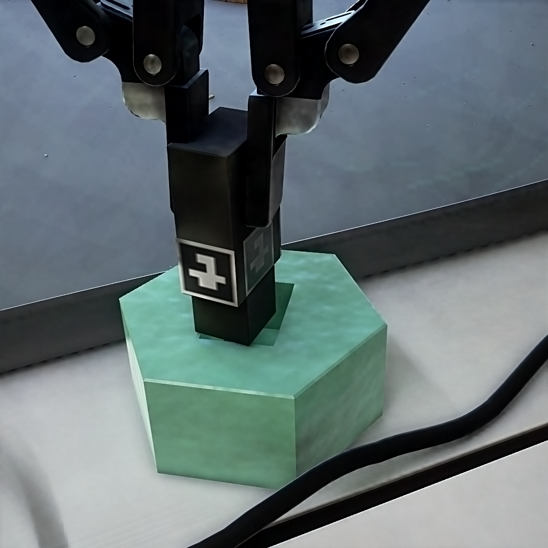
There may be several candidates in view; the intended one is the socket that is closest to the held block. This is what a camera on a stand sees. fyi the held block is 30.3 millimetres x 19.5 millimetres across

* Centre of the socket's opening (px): (248, 309)
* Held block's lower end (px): (236, 322)
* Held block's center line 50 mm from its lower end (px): (226, 184)
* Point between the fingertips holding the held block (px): (226, 208)
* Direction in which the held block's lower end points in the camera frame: [0.03, 0.83, 0.56]
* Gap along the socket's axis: 1 mm
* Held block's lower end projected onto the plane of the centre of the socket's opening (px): (236, 323)
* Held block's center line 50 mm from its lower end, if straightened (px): (226, 183)
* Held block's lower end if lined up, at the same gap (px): (248, 308)
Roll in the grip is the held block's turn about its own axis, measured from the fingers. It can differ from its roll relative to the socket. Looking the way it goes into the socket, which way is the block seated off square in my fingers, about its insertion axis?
Clockwise
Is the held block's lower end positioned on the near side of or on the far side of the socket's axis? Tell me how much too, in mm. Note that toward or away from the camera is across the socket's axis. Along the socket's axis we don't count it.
Near side, 7 mm
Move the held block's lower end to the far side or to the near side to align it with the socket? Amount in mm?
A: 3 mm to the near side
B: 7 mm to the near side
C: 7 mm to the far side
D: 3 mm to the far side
C
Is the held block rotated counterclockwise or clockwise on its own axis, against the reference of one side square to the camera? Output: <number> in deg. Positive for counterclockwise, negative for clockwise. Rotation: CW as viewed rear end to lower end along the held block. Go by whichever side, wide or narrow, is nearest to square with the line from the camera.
-30
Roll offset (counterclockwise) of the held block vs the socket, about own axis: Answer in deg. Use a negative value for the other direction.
-14
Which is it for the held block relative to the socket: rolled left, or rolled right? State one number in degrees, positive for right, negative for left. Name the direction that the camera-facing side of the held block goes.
-14
